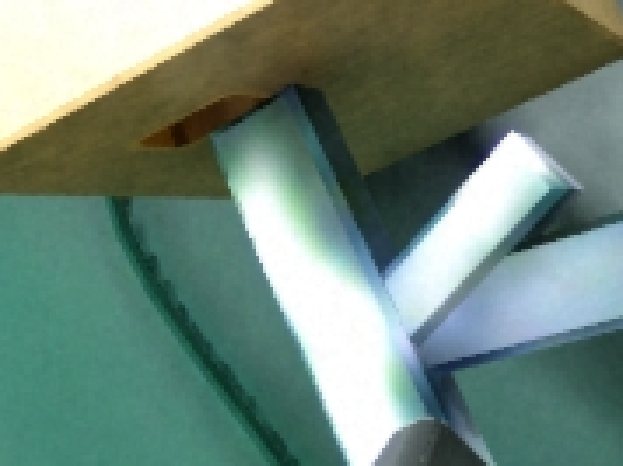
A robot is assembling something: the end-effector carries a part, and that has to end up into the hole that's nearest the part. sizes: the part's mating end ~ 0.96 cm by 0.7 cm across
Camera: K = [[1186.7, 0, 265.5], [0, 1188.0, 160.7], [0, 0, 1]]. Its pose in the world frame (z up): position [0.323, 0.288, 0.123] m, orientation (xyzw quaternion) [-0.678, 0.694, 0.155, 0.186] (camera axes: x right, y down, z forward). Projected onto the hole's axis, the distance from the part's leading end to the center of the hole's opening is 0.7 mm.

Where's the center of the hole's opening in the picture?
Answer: [205, 122]
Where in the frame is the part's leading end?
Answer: [264, 109]
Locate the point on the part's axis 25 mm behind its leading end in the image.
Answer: [372, 391]
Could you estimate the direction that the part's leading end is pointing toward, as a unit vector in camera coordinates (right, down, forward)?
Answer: [-0.34, -0.91, 0.25]
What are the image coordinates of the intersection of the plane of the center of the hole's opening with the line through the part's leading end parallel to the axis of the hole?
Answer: [261, 102]
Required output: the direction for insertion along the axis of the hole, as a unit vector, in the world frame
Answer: [0.93, 0.36, 0.00]
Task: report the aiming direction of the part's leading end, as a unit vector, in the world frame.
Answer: [0.92, 0.39, -0.03]
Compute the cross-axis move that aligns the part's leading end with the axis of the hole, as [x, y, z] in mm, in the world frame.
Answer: [-1.6, 4.1, 2.4]
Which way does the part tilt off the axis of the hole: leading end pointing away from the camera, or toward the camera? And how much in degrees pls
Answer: away, 2°
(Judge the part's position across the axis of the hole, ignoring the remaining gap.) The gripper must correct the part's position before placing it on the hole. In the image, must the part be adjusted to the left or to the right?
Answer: To the left
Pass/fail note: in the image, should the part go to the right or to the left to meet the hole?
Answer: To the left
